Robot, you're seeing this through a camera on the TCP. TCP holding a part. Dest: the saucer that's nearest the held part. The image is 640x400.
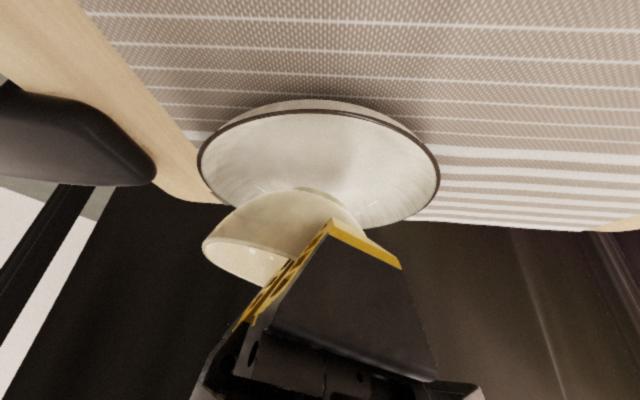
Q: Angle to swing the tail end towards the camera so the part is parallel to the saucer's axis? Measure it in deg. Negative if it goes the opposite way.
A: -7
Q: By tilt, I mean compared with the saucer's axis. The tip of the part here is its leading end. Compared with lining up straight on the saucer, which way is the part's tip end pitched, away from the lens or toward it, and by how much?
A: Away from the lens, 7°
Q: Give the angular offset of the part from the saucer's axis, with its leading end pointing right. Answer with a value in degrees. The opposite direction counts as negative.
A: +13
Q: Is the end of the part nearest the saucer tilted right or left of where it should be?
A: right
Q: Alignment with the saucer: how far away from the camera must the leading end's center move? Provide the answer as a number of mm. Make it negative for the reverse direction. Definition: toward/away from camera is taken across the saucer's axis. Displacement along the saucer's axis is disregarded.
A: -9
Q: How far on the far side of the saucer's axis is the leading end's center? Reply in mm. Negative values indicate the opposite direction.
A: +9
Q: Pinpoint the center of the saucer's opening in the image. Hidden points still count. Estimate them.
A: (316, 195)
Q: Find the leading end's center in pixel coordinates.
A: (316, 207)
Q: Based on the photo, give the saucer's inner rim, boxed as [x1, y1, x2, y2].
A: [205, 114, 433, 229]
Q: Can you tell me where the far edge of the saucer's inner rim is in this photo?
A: (313, 228)
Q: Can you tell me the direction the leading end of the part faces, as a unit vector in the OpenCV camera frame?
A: [0.30, -0.79, 0.53]
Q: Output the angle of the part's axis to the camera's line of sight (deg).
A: 60°
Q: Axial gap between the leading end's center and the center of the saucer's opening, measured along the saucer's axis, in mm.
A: 7 mm
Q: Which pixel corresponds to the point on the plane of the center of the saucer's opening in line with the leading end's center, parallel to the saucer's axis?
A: (317, 199)
